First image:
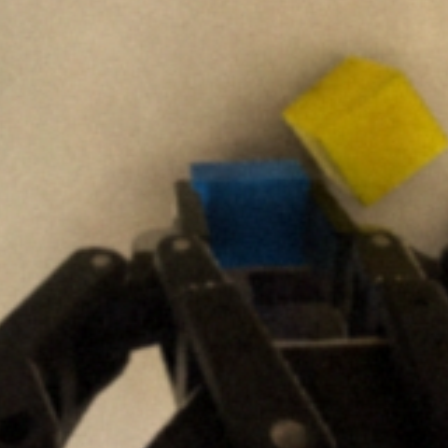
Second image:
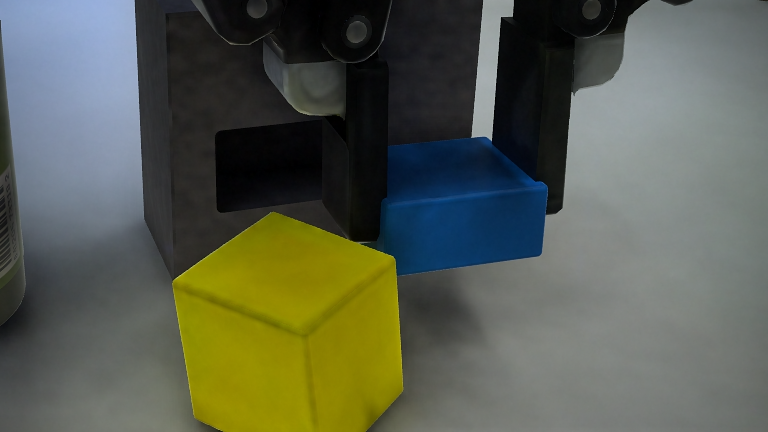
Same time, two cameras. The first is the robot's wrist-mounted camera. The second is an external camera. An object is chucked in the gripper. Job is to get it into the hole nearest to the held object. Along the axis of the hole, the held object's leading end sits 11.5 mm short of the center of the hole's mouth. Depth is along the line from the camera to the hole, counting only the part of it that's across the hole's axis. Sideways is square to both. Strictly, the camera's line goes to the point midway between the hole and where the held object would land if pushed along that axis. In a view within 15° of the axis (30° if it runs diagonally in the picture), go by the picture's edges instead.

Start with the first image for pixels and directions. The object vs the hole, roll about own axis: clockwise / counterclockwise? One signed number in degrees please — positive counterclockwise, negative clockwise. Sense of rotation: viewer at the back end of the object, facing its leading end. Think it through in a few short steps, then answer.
Across its leading end, its midline runs from (191, 256) to (300, 253)
Matched to the hole, that would run from (191, 257) to (299, 252)
So it's rolled about 1° clockwise
Answer: -1

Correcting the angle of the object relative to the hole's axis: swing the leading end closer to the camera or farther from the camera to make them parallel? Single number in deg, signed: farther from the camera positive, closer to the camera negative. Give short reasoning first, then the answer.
If it were straight, the object would be seen about 63° from end-on
It's seen about 59° from end-on
Its back end leans 63 - 59 = 4° closer to the camera, so its leading end points farther from the camera
Answer: -4

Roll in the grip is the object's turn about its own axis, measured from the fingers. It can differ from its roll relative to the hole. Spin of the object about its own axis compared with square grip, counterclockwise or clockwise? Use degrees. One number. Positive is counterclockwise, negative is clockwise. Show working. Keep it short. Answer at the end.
Across its leading end, its midline runs from (191, 256) to (300, 253)
Square in the fingers, that would run from (191, 257) to (299, 252)
So it's rolled about 2° clockwise
Answer: -2
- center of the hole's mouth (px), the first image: (310, 285)
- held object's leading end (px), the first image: (245, 254)
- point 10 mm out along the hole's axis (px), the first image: (311, 257)
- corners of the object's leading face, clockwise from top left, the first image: (190, 243), (294, 240), (306, 267), (193, 270)
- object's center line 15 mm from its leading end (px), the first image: (246, 212)
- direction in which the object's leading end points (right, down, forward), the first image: [0.03, 0.96, 0.28]
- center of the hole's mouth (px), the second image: (302, 162)
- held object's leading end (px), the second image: (411, 176)
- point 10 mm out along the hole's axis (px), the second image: (316, 182)
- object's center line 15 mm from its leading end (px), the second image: (439, 203)
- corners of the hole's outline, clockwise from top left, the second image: (215, 131), (386, 111), (382, 191), (216, 213)
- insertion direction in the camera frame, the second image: [-0.36, -0.46, 0.81]
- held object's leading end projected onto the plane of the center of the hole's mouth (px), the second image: (392, 153)
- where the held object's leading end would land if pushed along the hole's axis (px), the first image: (245, 287)

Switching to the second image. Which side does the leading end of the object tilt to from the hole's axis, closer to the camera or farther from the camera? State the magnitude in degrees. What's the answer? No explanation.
3° farther

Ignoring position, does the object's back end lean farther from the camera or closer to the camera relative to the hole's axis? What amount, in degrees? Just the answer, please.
3° closer

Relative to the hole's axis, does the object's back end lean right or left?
right

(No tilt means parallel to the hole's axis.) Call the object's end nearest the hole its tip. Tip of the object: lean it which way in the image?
Right
